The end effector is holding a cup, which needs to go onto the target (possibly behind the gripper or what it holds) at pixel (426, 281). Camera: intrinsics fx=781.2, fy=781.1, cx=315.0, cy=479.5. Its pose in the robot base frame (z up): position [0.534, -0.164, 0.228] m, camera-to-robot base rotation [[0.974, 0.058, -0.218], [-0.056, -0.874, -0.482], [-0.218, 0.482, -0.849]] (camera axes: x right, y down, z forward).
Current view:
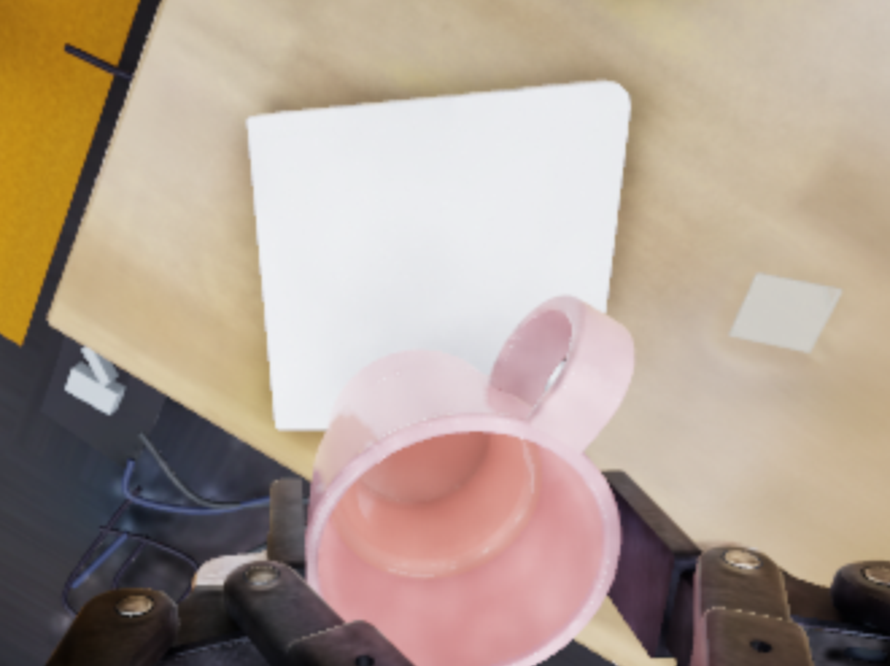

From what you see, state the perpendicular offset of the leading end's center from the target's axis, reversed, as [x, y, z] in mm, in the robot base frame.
[0.5, 33.6, 0.0]

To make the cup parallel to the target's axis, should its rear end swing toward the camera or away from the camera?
away

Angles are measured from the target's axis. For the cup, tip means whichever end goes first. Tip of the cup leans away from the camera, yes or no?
Yes

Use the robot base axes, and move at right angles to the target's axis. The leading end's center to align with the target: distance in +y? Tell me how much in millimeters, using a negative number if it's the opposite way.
33.6

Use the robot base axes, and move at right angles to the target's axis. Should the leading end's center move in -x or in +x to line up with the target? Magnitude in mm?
+x, 0.5 mm

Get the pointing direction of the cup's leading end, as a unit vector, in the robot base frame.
[-0.25, -0.04, -0.97]

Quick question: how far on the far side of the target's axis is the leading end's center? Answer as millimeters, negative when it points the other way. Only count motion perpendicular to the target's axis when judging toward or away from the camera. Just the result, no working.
32.6

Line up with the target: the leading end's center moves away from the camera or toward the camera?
toward

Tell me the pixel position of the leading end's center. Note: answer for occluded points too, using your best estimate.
x=413, y=432

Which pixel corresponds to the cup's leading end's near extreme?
x=437, y=349

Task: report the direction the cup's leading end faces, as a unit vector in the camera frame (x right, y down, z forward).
[-0.03, -0.45, 0.89]

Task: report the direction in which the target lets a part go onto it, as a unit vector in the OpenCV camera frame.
[0.22, -0.48, 0.85]

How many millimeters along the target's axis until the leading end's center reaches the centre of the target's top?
Hard to tell from this far: about 17 to 41 mm. A closer look would help.

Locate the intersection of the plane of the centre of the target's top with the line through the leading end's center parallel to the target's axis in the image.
x=423, y=394

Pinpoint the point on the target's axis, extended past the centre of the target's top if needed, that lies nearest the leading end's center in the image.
x=416, y=309

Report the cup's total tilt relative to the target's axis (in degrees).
14.6°

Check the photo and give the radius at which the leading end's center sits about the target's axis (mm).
33.6 mm
